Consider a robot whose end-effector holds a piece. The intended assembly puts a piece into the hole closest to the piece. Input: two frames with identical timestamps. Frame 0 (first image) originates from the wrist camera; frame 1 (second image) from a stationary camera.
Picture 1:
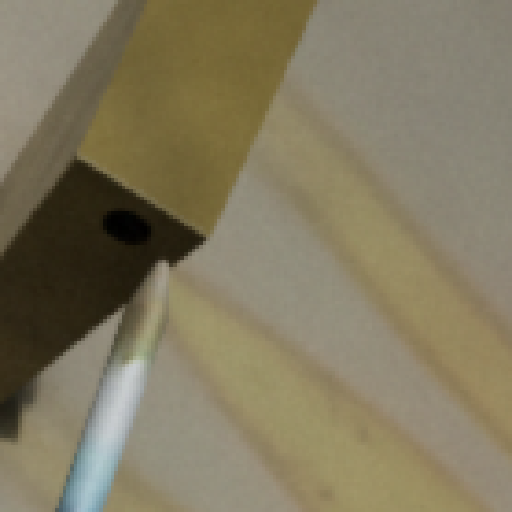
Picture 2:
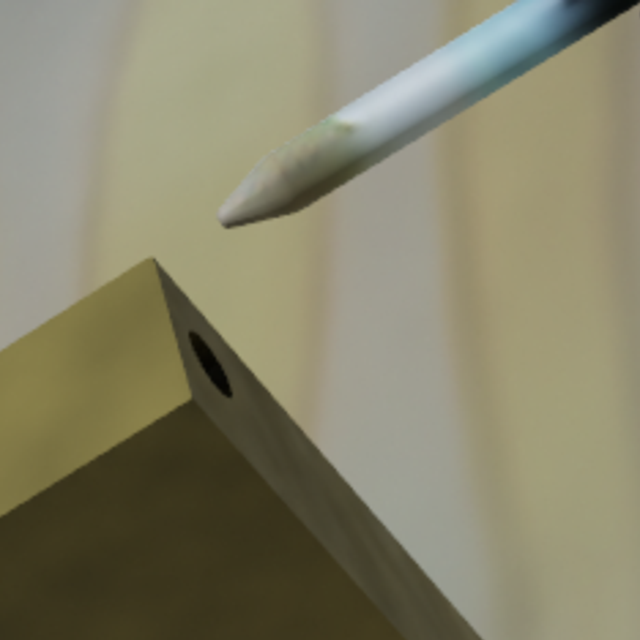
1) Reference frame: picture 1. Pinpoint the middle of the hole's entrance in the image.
(126, 227)
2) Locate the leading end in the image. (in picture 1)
(163, 262)
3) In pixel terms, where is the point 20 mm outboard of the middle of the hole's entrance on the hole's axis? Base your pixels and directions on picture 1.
(65, 360)
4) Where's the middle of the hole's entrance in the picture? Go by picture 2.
(210, 364)
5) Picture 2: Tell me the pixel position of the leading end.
(220, 222)
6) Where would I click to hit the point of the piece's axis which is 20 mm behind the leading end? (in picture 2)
(420, 94)
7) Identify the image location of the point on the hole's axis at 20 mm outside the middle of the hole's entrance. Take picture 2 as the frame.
(406, 242)
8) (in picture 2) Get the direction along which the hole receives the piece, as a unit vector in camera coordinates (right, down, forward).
[-0.83, 0.50, 0.25]
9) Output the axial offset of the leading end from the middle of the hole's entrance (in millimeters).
7.8 mm
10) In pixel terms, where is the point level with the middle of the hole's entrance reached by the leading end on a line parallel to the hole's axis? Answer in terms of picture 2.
(144, 270)
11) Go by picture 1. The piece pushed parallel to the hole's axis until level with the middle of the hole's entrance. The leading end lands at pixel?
(188, 207)
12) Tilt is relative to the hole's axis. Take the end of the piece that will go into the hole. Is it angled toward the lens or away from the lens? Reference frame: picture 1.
Toward the lens
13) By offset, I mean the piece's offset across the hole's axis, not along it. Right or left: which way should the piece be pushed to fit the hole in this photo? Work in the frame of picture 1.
It should be pushed to the left.
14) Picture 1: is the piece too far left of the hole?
no
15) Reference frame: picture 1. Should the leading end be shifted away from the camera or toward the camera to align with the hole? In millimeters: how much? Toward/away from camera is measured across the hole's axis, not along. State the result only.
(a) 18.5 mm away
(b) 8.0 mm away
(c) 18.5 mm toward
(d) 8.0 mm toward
b
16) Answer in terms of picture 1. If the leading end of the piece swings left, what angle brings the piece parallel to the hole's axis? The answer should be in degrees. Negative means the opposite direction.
-7
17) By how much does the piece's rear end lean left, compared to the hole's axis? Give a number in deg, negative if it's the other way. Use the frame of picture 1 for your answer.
-7
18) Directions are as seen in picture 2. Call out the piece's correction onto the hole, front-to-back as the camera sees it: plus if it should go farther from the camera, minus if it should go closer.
+2.4 mm
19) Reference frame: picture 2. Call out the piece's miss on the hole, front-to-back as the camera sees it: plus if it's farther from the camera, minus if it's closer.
-2.4 mm
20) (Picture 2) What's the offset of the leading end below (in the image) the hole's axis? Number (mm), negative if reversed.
-9.8
